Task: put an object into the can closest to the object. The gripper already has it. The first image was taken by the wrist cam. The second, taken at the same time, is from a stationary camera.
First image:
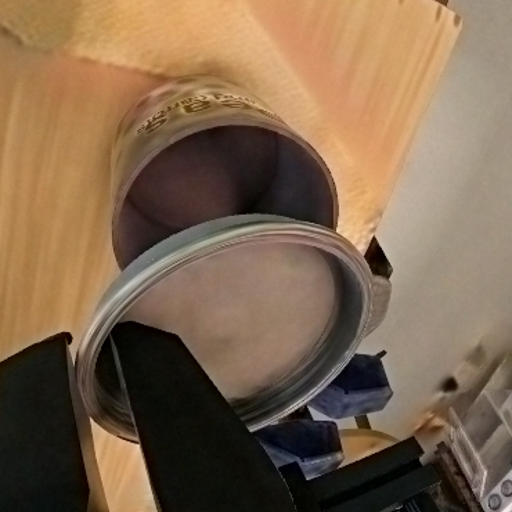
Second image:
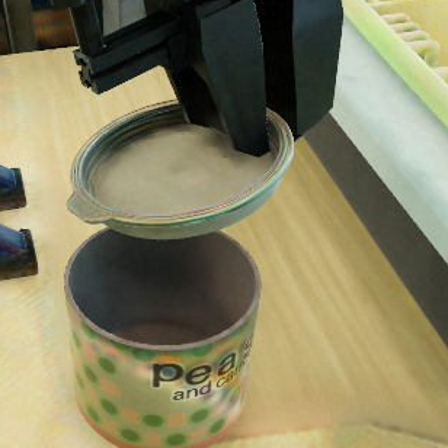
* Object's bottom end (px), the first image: (222, 328)
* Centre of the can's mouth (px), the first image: (229, 232)
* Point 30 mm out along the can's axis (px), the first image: (258, 299)
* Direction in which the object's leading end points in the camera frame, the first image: [-0.28, -0.57, 0.77]
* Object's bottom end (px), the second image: (181, 177)
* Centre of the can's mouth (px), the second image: (160, 275)
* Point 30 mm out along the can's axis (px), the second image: (162, 202)
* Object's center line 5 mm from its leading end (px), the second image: (178, 164)
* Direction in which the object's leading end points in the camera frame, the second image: [0.27, 0.76, 0.59]
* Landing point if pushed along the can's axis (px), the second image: (177, 260)
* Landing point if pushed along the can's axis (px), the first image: (198, 247)
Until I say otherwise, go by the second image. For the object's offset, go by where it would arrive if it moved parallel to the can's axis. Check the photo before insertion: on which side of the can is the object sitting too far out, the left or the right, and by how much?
The right, 5.3 mm
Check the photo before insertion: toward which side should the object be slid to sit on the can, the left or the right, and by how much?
The left, 5.3 mm
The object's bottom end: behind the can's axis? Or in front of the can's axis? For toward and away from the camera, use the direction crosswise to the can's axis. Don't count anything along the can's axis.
Behind
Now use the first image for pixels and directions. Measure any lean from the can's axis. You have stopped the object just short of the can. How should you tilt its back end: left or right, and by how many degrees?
Left, 7°
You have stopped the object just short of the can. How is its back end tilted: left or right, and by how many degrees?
Right, 7°
